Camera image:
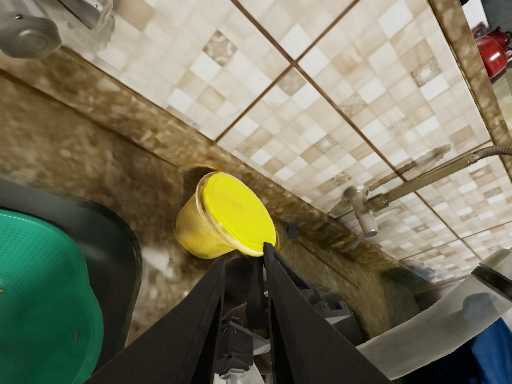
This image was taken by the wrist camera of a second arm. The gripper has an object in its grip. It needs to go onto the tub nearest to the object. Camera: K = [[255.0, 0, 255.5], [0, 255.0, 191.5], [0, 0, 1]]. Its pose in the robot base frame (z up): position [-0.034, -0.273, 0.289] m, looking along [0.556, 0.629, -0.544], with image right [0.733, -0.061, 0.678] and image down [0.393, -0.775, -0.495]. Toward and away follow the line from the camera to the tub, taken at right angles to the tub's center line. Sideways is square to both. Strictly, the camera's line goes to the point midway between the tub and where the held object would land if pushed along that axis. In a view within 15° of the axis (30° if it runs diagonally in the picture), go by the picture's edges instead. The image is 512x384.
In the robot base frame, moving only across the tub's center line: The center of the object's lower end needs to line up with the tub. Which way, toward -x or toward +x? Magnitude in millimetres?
+x, 2.0 mm
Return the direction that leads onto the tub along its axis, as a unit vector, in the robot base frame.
[0.00, 0.00, -1.00]
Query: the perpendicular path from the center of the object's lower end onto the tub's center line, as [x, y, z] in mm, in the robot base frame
[2.0, 18.8, 0.0]
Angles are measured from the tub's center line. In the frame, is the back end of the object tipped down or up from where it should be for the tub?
up
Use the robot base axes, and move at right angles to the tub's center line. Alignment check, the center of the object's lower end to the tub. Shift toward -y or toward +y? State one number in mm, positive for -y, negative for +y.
-18.8
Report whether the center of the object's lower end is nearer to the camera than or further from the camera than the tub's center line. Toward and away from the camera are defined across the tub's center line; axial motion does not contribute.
Nearer
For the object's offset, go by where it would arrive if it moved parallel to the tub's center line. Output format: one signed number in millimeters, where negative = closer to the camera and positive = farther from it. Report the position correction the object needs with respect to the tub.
15.2
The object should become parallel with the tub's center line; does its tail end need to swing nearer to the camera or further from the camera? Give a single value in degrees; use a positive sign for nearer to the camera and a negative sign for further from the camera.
10
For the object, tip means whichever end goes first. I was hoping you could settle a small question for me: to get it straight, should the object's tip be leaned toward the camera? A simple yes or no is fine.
No
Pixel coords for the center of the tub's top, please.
(234, 207)
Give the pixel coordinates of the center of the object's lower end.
(239, 214)
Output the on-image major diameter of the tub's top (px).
86 px
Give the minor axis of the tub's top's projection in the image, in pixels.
55 px
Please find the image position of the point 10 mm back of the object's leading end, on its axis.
(244, 209)
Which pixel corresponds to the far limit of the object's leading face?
(255, 202)
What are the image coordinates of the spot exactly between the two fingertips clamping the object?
(262, 245)
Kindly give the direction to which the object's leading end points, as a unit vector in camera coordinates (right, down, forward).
[-0.71, 0.59, 0.39]
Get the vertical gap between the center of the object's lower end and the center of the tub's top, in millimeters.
13.0 mm
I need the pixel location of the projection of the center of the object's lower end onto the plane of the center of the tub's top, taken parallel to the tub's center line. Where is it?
(232, 218)
